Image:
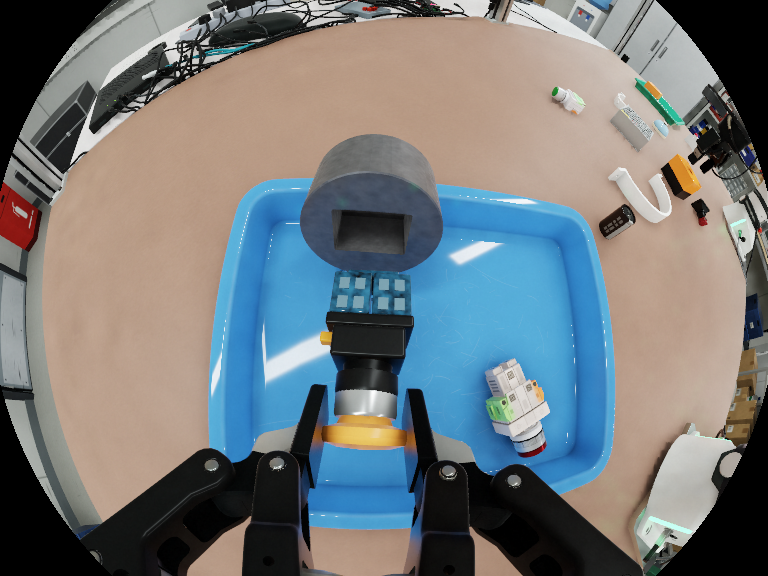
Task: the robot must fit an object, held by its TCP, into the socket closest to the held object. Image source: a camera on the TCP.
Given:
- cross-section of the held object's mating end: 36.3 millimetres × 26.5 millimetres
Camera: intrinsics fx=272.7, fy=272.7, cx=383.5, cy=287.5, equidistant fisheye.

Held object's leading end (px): (373, 279)
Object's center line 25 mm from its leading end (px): (370, 324)
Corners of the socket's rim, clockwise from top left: (331, 209), (412, 215), (404, 254), (334, 249)
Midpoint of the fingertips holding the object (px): (365, 403)
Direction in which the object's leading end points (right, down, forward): [0.03, -0.84, 0.55]
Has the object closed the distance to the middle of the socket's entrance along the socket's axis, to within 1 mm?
No
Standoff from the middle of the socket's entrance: 22.6 mm
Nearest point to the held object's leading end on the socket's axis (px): (367, 267)
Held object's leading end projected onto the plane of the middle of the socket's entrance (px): (375, 246)
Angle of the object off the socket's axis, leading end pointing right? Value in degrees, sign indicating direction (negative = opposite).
0
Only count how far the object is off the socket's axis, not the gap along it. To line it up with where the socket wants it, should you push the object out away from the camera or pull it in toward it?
Pull in
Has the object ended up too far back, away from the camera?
Yes
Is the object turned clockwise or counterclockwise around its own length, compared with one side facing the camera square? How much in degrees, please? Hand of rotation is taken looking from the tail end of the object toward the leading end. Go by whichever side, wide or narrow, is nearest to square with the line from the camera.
2° counterclockwise
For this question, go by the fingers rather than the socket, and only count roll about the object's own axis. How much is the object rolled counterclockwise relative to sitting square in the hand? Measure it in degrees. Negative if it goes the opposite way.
2
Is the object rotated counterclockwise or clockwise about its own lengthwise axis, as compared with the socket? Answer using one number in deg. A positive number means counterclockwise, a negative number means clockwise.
2
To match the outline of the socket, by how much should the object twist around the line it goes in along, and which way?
Clockwise, 2°.
